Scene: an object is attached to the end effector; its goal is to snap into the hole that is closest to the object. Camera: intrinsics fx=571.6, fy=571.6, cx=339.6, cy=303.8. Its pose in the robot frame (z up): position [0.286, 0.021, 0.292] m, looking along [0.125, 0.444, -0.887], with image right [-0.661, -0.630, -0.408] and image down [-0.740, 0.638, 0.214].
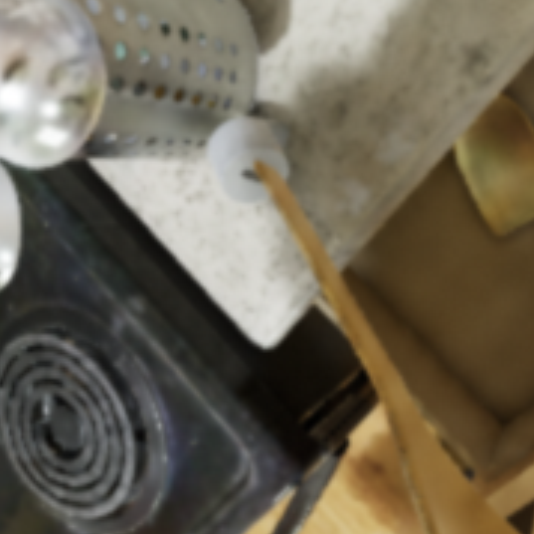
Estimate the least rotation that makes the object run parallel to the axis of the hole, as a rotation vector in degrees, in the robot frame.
[-3, -9, -5]
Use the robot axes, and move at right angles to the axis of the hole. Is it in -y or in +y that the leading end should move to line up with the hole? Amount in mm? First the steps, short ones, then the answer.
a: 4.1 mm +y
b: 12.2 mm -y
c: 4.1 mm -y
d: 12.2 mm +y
Move right ≈ -6.9 mm, along [-0.24, -0.85, -0.48]
Move away from the camera ≈ 12.0 mm, along [-0.38, 0.53, -0.75]
y: -6.9 × -0.85 + 12.0 × 0.53 = 12.2 mm
=> d
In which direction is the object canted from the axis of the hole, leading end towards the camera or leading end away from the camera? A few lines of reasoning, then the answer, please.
If it were straight, the object would be seen about 44° from end-on
It's seen about 33° from end-on
Its tail end leans 44 - 33 = 11° towards the camera, so its leading end points away from the camera
=> Away
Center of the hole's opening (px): (256, 176)
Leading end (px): (264, 166)
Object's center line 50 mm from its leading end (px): (291, 217)
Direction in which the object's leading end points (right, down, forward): [-0.35, -0.66, 0.67]
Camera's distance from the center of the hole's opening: 34.1 cm
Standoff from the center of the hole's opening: 8.3 mm
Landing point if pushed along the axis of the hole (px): (259, 157)
